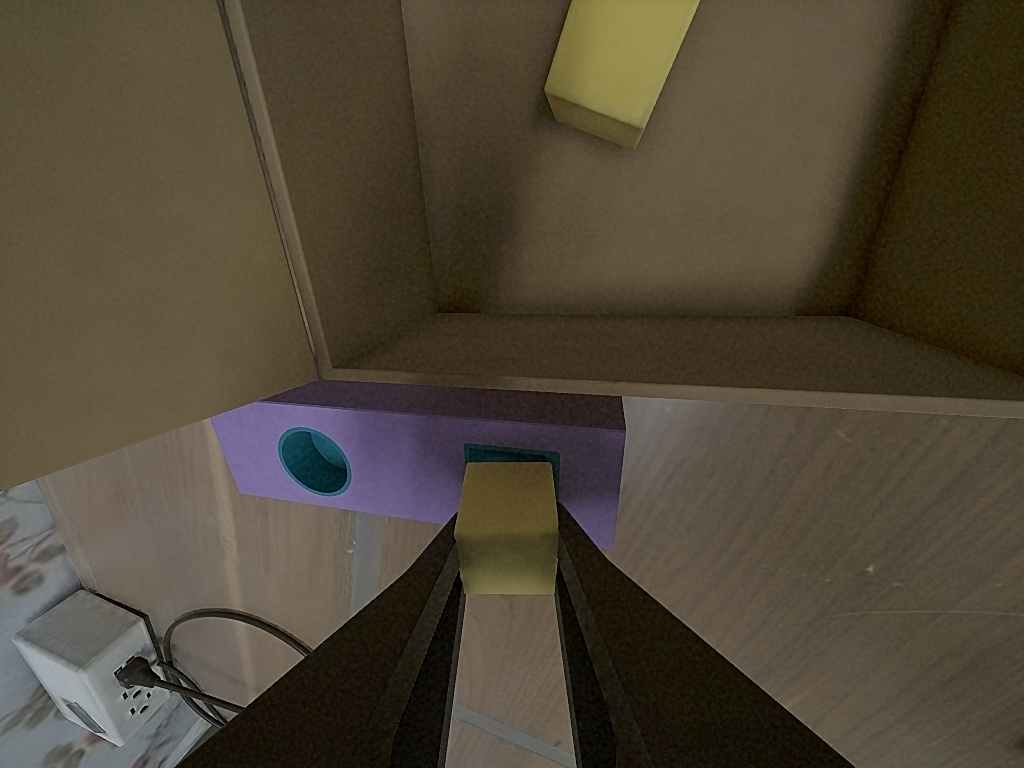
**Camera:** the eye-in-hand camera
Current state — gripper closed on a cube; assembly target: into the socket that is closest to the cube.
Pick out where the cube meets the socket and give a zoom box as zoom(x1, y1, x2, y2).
zoom(380, 420, 610, 650)
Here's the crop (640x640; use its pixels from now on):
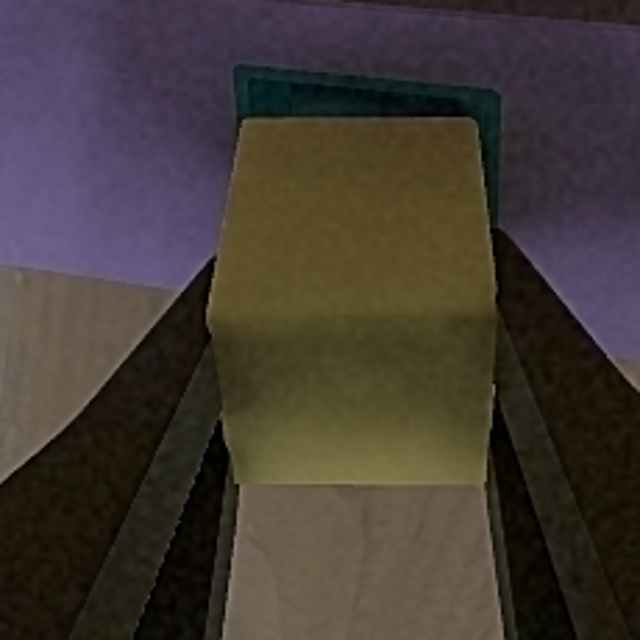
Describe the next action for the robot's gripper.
Tilt the cube's back end 13 degrees left and 3 degrees to the near side, pivoting on its leading end. Shift the cube 2.3 mm to the far side. Then push it straight in.
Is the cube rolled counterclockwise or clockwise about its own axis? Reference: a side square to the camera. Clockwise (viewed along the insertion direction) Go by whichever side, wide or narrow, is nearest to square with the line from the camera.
Counterclockwise
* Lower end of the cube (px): (361, 199)
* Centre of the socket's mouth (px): (366, 187)
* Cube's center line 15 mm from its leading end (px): (358, 310)
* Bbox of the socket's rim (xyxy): [246, 77, 485, 293]
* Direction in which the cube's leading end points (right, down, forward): [0.02, -0.49, 0.87]
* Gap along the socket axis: 4.8 mm
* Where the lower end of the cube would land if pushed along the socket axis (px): (370, 173)
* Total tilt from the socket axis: 13 degrees
